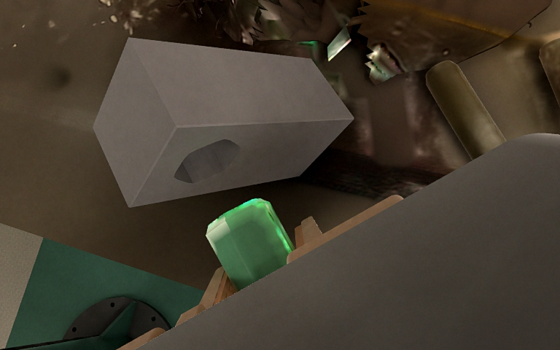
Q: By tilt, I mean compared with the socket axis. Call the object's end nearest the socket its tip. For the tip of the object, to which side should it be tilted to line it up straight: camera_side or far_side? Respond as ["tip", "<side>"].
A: ["tip", "far_side"]

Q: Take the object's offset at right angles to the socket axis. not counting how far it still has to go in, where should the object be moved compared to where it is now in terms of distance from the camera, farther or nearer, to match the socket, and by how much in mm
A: nearer, 4.2 mm

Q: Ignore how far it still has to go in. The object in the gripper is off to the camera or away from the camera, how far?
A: Away from the camera, 4.2 mm.
